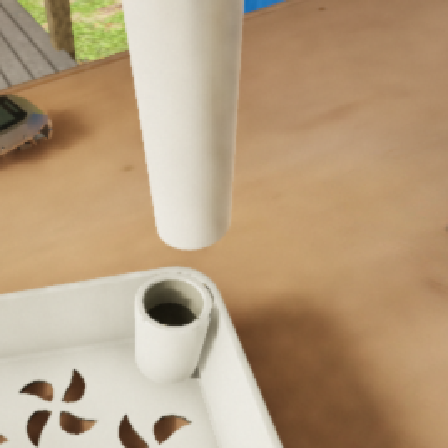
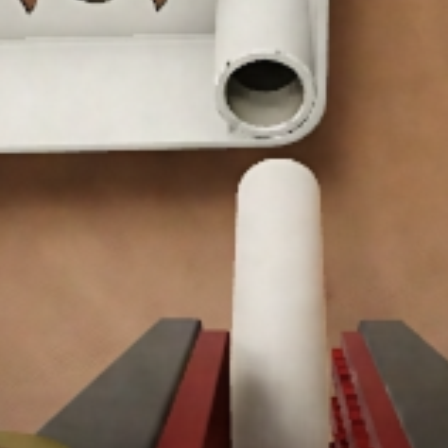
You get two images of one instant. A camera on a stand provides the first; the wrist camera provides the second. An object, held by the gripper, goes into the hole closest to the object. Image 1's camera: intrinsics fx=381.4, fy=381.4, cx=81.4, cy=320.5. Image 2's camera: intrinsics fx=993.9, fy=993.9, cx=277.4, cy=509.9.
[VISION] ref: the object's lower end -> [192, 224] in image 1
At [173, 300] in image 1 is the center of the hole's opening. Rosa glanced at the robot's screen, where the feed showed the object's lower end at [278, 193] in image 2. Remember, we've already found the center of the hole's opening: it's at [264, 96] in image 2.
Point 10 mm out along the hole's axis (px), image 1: [178, 269]
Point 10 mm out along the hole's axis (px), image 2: [264, 140]
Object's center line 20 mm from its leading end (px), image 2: [278, 280]
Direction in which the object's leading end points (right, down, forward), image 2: [0.00, -0.78, 0.62]
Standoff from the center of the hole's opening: 18.9 mm
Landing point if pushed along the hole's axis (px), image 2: [278, 108]
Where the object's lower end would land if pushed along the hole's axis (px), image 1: [182, 291]
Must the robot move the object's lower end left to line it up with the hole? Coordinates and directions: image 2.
Yes
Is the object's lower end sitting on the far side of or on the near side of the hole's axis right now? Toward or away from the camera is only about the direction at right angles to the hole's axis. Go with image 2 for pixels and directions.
Far side
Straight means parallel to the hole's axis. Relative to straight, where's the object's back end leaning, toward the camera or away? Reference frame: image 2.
It's leaning toward the camera.
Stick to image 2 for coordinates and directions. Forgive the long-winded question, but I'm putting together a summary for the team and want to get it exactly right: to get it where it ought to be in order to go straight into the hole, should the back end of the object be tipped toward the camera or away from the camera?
Away
